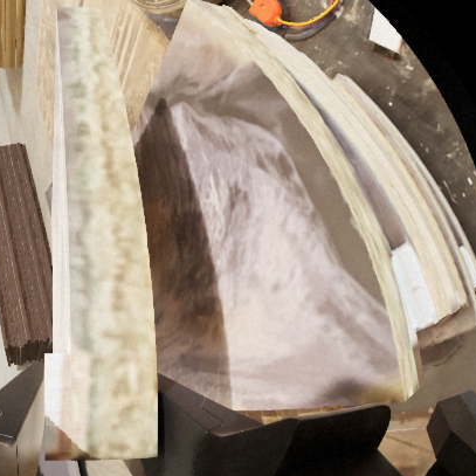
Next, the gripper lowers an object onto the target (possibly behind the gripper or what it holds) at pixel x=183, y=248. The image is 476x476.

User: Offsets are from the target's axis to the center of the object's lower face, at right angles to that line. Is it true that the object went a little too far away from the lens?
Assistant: Yes
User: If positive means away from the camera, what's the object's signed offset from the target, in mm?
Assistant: +22 mm
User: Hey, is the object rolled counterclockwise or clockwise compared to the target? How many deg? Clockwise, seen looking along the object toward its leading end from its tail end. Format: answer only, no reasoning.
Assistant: 1° clockwise
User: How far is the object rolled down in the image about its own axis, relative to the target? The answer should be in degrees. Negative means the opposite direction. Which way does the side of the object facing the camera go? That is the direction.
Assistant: 1
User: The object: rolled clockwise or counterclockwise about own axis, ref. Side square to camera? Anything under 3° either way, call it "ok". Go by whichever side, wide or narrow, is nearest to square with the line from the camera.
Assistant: Counterclockwise
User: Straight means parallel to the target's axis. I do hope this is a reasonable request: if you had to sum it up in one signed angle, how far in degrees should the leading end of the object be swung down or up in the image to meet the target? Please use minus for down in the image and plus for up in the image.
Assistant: +9°
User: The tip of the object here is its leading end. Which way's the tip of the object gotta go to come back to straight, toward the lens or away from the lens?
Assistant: Away
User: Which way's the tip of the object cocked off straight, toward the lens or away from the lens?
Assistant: Toward
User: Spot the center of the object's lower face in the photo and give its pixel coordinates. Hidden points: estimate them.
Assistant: x=91, y=257
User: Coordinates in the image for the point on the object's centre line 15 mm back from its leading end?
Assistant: x=65, y=257
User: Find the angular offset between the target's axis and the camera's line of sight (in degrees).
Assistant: 58
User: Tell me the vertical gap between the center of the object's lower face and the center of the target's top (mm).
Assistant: 50
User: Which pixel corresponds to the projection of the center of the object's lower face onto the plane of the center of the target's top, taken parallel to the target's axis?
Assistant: x=165, y=248
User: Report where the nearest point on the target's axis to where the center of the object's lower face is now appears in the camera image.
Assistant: x=103, y=257
